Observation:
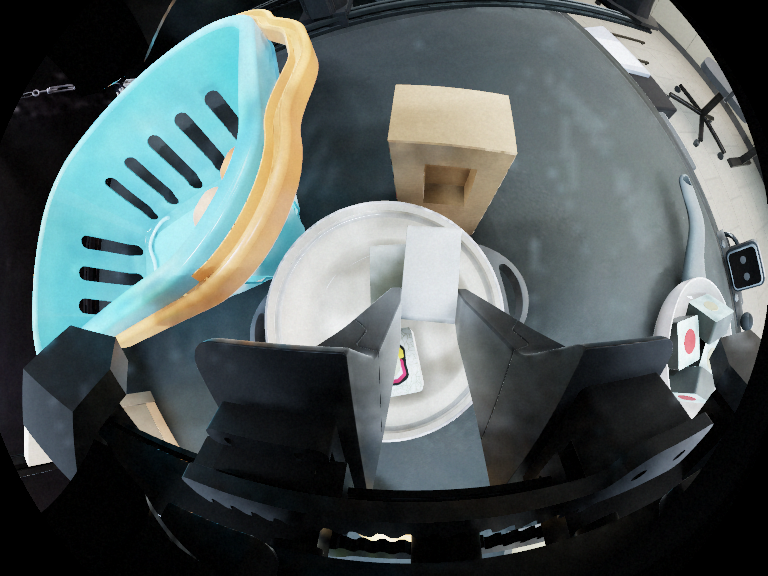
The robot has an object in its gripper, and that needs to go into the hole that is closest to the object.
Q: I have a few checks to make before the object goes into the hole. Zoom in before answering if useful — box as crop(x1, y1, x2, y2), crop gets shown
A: crop(340, 100, 570, 330)
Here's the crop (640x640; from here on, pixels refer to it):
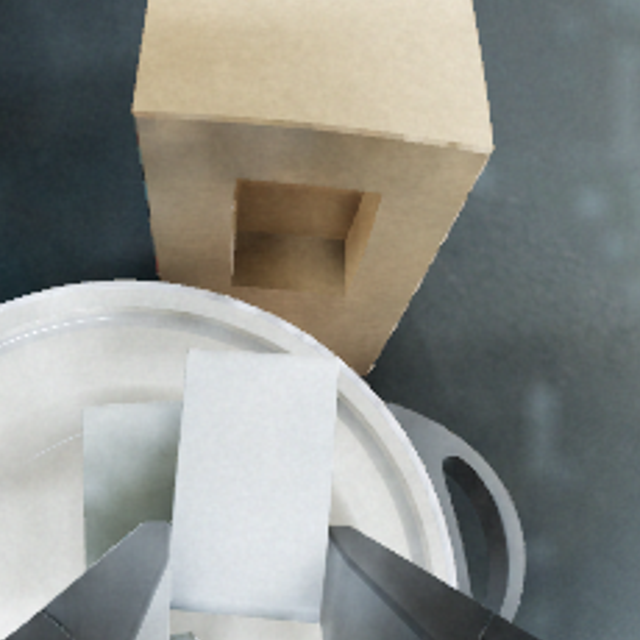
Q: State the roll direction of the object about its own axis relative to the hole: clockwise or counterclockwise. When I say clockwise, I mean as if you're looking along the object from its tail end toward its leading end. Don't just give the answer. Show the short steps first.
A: Across its leading end, its midline runs from [202, 375] to [333, 383]
Matched to the hole, that would run from [202, 374] to [332, 385]
So it's rolled about 6° counterclockwise
So: Counterclockwise
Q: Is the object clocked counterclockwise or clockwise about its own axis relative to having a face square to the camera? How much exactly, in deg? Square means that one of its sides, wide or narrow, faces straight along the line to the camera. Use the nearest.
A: 3° counterclockwise
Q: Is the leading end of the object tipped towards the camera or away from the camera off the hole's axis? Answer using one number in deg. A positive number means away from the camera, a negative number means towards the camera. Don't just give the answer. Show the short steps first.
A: If it were straight, the object would be seen about 71° from end-on
It's seen about 77° from end-on
Its tail end leans 77 - 71 = 6° away from the camera, so its leading end points towards the camera
So: -6
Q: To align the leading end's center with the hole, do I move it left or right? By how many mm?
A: 3.8 mm right
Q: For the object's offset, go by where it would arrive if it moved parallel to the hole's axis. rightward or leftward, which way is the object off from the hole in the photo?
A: leftward
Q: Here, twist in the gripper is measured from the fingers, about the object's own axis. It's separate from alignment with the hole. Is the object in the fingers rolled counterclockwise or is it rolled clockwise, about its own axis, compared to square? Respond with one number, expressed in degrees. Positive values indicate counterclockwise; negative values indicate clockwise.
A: +9
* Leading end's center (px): [267, 379]
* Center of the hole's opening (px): [298, 244]
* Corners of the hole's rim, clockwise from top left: [232, 178], [385, 194], [347, 296], [228, 285]
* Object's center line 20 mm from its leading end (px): [258, 503]
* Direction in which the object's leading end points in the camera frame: [0.09, -1.00, 0.03]
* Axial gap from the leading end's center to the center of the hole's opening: 25.0 mm
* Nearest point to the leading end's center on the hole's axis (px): [291, 381]
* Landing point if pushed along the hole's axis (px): [275, 242]
